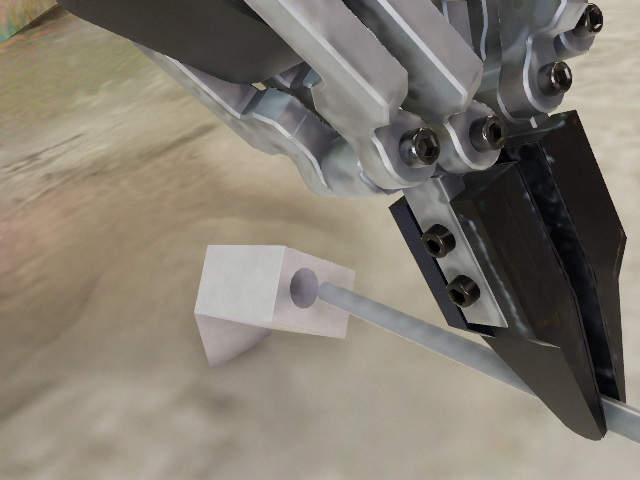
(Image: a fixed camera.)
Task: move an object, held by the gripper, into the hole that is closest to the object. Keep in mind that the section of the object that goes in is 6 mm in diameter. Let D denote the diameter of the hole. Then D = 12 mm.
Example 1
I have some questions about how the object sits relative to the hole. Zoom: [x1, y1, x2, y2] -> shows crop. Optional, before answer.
[270, 200, 420, 350]
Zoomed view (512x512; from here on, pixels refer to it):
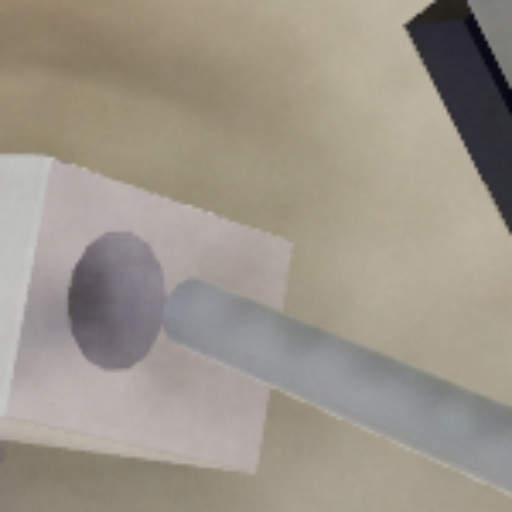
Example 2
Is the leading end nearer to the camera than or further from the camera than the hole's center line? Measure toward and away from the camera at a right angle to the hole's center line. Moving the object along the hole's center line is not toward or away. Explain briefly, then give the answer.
Leading end at (179, 307), hole at (118, 300)
Gap along the axis ≈ 2.3 mm
Pushed straight in, it lands at (159, 306)
Its miss has a component of 41.8 px further from the camera
Scale that way ≈ 7.99 px/mm
Offset = 41.8 / 7.99 = 5.2 mm
=> further
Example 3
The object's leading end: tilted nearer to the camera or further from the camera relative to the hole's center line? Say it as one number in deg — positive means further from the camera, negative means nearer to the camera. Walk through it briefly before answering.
If it were straight, the object would be seen about 49° from end-on
It's seen about 44° from end-on
Its tail end leans 49 - 44 = 5° nearer to the camera, so its leading end points further from the camera
=> 5
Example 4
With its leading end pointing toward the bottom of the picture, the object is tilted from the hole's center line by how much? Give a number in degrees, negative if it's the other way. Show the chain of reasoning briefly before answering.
Leading end at (179, 307)
30 mm back along its center line: (438, 419)
If it were straight, that would be at (476, 328)
The difference has a component of 92.8 px toward the bottom of the picture
At about 13.38 px/mm, that's 92.8 / 13.38 = 6.9 mm
Its tail end leans asin(6.9 / 30) = 13° that way, so its leading end points toward the top of the picture
=> -13
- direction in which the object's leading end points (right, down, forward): [-0.64, -0.22, 0.74]
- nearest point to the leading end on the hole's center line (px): (138, 302)
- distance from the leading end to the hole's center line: 5.2 mm
